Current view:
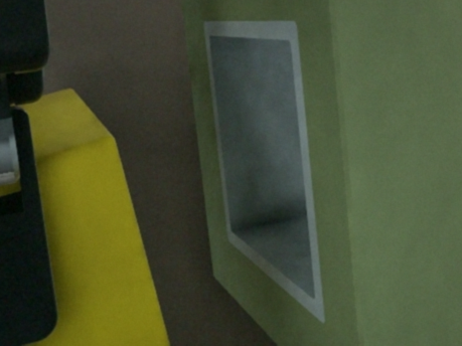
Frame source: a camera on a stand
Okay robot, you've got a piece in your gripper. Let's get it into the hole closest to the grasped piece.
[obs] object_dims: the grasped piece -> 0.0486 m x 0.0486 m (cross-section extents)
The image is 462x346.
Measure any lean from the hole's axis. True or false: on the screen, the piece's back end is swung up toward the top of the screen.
False
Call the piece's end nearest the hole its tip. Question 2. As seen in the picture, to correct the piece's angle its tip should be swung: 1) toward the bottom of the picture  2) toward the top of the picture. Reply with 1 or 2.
1
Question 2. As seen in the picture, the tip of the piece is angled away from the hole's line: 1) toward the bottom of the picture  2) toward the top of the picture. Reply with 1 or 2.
2
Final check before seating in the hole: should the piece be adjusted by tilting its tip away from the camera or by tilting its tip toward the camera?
It should be adjusted by tilting its tip 2° away from the camera.
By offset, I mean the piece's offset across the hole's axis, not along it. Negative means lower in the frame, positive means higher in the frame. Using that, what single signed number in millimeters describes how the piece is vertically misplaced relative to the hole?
-8.5 mm
